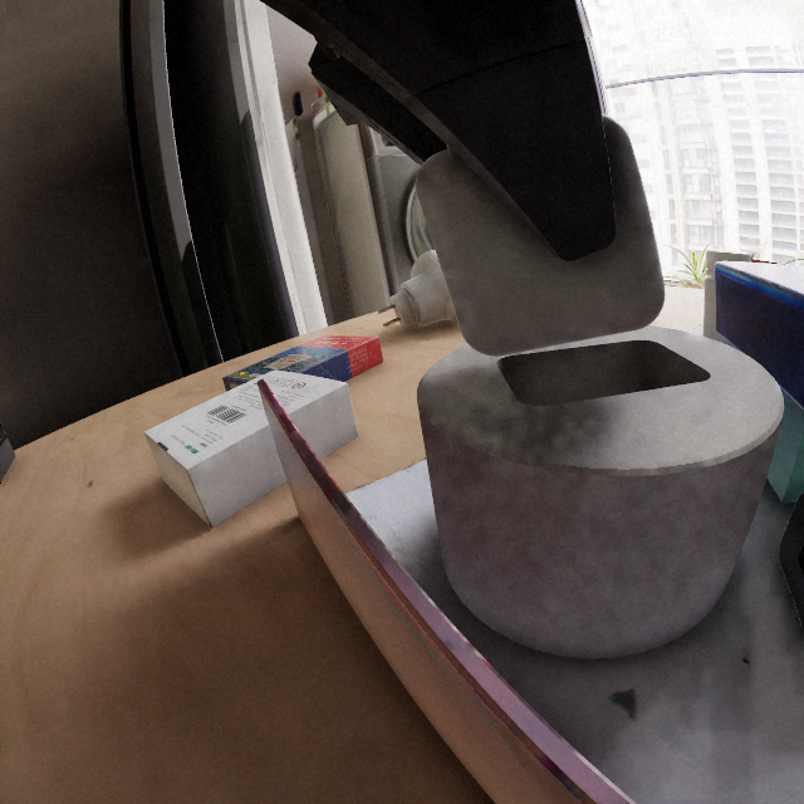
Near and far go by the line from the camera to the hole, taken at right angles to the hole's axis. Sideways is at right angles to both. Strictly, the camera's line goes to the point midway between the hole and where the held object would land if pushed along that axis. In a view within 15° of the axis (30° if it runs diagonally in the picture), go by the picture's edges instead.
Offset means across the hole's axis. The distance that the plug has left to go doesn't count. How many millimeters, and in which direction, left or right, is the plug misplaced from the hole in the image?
8 mm, left
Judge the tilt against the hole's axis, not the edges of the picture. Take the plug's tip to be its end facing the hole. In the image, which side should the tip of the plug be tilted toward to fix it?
Left
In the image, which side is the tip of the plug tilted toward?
Right
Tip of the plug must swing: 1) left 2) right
1
